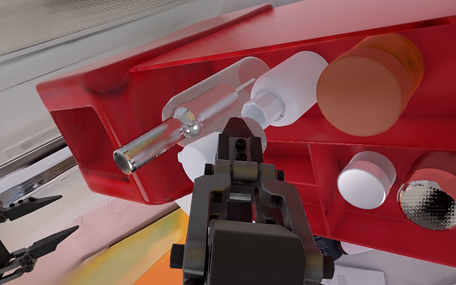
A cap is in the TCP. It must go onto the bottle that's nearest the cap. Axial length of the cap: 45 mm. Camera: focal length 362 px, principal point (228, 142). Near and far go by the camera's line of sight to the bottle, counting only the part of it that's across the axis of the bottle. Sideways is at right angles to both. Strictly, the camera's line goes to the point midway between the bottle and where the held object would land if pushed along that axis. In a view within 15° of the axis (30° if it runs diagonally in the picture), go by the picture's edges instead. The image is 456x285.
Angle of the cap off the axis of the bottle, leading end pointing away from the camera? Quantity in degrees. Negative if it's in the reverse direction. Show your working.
Leading end at (250, 136)
30 mm back along its center line: (215, 155)
If it were straight, that would be at (220, 161)
The difference has a component of 0.9 px farther from the camera
At about 1.14 px/mm, that's 0.9 / 1.14 = 0.8 mm
Its rear end leans asin(0.8 / 30) = 2° that way, so its leading end points closer to the camera
Answer: -2

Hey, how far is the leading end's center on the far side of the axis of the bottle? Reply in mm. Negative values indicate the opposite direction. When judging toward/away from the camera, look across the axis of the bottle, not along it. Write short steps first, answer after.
Leading end at (250, 136), bottle at (254, 116)
Gap along the axis ≈ 15.6 mm
Pushed straight on, it lands at (264, 125)
Its miss has a component of 3.3 px closer to the camera
Scale that way ≈ 1.17 px/mm
Offset = 3.3 / 1.17 = 2.8 mm
Answer: -2.8

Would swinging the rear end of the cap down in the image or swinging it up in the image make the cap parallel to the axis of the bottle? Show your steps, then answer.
Leading end at (250, 136)
30 mm back along its center line: (215, 155)
If it were straight, that would be at (220, 161)
The difference has a component of 7.4 px up in the image
At about 1.85 px/mm, that's 7.4 / 1.85 = 4.0 mm
Its rear end leans asin(4.0 / 30) = 8° that way, so its leading end points down in the image
Answer: down

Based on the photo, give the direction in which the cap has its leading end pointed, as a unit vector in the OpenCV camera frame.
[0.69, -0.37, 0.63]

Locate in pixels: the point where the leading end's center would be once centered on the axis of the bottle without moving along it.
(239, 127)
